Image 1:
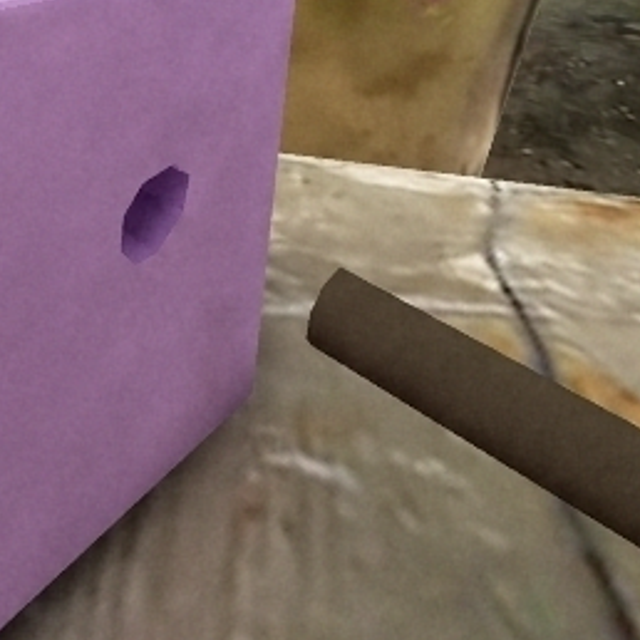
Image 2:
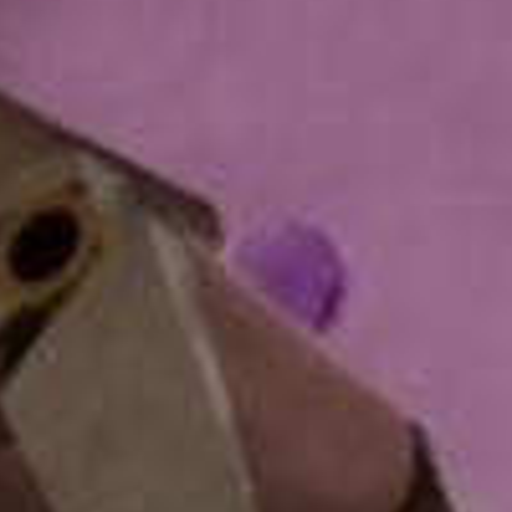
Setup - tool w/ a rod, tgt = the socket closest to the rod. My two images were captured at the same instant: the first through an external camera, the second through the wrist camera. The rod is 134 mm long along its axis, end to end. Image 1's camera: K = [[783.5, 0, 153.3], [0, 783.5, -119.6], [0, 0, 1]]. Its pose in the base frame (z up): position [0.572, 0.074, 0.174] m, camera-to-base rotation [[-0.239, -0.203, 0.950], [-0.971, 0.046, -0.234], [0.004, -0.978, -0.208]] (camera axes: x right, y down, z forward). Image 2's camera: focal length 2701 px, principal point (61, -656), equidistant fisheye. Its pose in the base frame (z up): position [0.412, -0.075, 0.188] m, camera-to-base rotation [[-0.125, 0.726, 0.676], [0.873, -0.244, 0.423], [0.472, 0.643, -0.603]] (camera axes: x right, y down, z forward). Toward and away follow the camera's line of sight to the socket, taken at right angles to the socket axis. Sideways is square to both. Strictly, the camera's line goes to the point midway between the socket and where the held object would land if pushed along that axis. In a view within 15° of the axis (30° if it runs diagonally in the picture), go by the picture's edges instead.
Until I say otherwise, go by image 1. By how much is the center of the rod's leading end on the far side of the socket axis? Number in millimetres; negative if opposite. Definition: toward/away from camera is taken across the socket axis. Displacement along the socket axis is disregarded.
0.0
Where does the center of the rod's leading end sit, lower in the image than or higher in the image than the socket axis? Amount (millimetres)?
higher, 0.3 mm
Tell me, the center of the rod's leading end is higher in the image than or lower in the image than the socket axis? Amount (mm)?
higher, 0.3 mm
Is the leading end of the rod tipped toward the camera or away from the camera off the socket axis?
toward
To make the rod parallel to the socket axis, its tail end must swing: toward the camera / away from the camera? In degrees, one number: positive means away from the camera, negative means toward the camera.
-3.3
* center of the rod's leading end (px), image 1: (327, 304)
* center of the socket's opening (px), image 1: (156, 212)
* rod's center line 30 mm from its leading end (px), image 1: (553, 434)
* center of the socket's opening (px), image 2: (275, 291)
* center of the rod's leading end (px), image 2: (174, 247)
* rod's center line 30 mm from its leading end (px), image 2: (45, 186)
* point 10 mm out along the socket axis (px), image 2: (246, 277)
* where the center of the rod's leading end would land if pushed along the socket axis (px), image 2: (274, 293)
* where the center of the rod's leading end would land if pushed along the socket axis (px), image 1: (157, 211)
